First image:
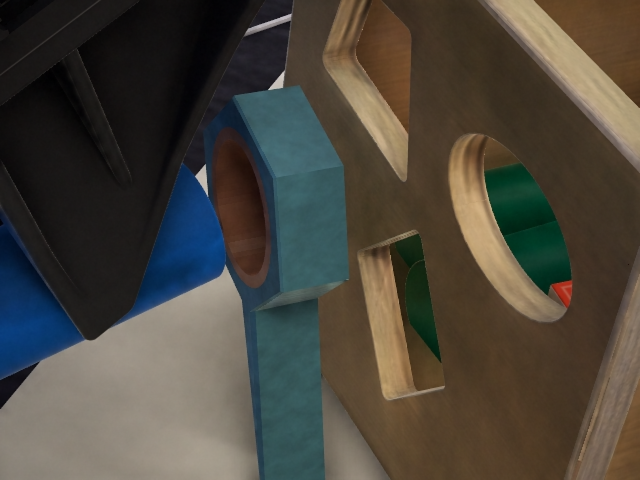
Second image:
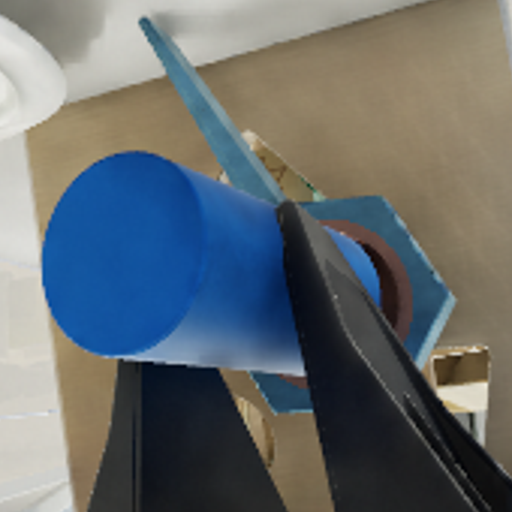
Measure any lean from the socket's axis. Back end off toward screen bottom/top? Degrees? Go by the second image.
Toward screen top, 4°
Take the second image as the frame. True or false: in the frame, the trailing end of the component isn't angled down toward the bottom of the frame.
True
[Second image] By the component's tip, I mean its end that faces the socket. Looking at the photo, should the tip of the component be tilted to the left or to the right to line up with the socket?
To the left.
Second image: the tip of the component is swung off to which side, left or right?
right
